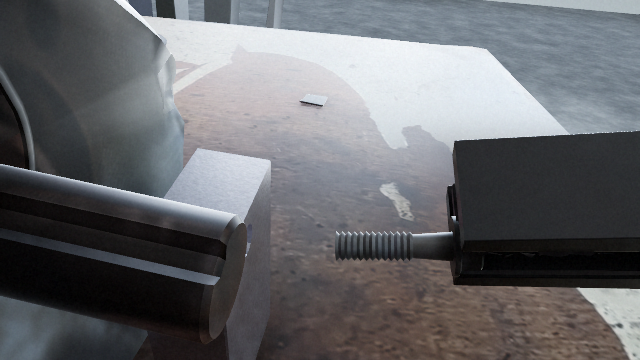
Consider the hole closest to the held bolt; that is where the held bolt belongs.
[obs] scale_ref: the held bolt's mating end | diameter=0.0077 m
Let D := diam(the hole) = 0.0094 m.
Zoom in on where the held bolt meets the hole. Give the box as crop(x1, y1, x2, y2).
crop(200, 90, 470, 360)
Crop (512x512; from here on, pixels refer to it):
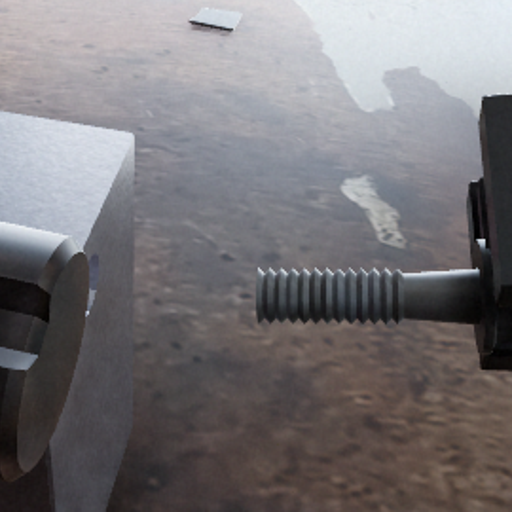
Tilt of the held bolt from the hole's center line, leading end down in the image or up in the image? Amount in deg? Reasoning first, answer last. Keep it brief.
Leading end at (259, 295)
30 mm back along its center line: (478, 296)
If it were straight, that would be at (473, 335)
The difference has a component of 37.9 px up in the image
At about 7.35 px/mm, that's 37.9 / 7.35 = 5.2 mm
Its tail end leans asin(5.2 / 30) = 10° that way, so its leading end points down in the image
=> 10 deg down
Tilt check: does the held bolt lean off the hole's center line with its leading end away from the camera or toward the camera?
Away
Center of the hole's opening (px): (89, 286)
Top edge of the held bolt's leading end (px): (259, 268)
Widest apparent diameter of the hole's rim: 67 px
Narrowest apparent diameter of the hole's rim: 15 px
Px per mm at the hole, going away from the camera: 1.6
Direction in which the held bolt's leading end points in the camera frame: [-0.99, 0.02, 0.15]
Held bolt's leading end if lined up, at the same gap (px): (255, 316)
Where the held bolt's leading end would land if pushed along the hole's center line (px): (94, 266)
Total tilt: 11 deg
